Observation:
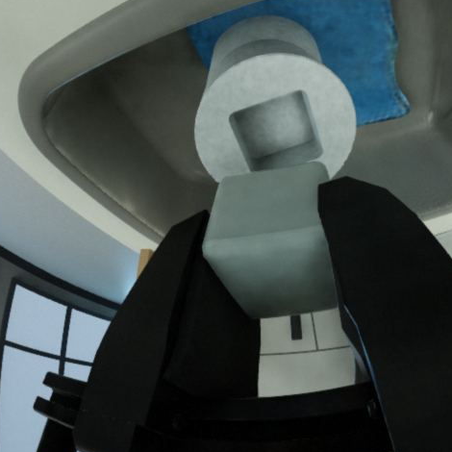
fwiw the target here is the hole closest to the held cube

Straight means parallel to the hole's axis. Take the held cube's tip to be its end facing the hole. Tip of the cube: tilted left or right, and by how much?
Right by 6°
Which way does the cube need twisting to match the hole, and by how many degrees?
Counterclockwise, 6°
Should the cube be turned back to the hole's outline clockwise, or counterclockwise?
counterclockwise
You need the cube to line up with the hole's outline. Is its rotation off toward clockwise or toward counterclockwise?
It's off toward clockwise.
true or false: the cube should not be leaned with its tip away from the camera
true
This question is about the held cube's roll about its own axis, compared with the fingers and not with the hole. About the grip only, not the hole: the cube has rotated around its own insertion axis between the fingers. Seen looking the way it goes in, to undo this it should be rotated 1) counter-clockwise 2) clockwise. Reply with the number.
1
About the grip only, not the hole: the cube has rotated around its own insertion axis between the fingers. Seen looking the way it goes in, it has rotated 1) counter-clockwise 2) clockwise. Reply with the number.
2
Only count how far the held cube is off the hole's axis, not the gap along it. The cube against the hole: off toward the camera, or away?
away
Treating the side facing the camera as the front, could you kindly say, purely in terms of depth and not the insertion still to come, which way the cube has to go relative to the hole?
Toward the front
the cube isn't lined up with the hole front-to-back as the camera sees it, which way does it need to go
forward, toward the camera
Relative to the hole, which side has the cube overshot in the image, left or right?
Left
